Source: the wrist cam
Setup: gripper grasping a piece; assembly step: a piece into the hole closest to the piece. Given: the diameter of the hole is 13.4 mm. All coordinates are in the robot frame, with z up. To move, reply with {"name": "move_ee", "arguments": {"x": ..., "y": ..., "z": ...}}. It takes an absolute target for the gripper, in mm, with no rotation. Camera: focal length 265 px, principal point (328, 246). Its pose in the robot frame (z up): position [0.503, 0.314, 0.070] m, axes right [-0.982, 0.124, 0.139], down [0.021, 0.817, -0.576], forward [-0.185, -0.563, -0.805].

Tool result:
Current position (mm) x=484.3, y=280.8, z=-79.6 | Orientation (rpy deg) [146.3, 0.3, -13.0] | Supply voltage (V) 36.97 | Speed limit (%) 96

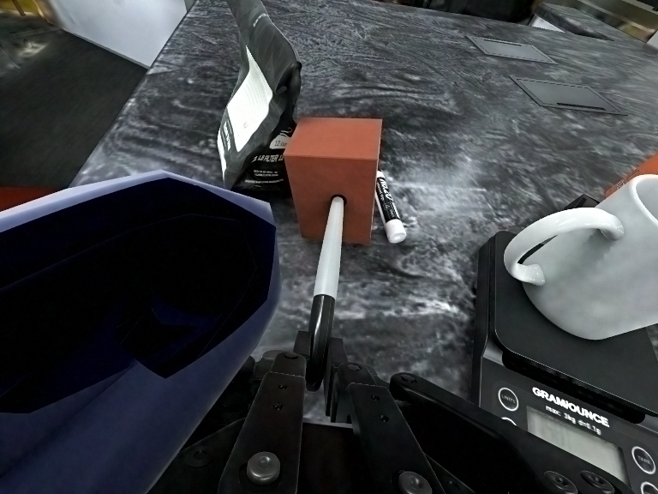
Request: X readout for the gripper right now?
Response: 484.3
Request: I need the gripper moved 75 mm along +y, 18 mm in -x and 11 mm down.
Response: {"name": "move_ee", "arguments": {"x": 466.3, "y": 355.8, "z": -90.6}}
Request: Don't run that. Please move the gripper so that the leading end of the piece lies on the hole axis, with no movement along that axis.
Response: {"name": "move_ee", "arguments": {"x": 483.8, "y": 280.9, "z": -81.3}}
